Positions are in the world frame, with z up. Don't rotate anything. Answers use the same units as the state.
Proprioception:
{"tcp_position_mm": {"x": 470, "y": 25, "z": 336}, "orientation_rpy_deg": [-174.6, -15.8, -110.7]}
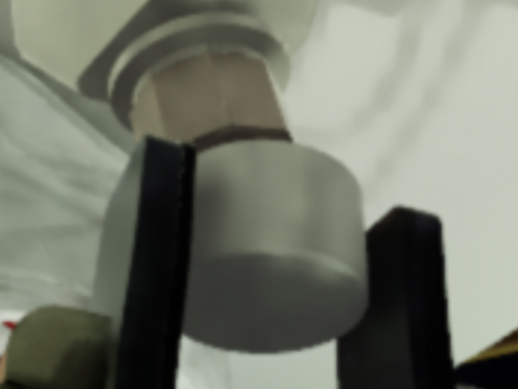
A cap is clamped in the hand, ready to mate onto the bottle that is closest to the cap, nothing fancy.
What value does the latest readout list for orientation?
[-174.6, -15.8, -110.7]
